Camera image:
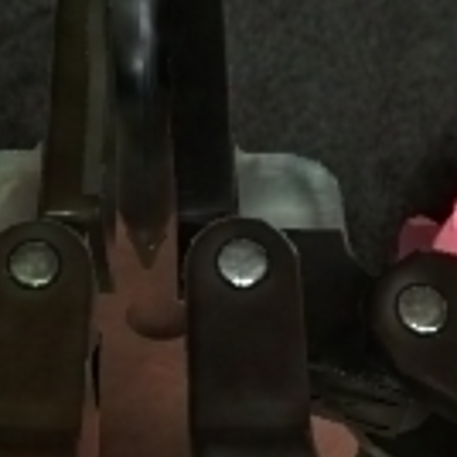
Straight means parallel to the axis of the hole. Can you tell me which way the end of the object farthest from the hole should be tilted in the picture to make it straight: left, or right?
Right
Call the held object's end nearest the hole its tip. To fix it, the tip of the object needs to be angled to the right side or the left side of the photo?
It needs to be angled to the left side.
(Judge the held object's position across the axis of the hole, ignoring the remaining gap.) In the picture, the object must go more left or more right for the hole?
More right
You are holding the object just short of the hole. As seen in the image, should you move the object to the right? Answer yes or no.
Yes
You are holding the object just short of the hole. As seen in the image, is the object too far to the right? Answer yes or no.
No
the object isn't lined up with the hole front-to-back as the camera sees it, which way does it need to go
back, away from the camera
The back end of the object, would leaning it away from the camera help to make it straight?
Yes
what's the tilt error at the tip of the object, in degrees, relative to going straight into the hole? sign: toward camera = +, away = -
-21°
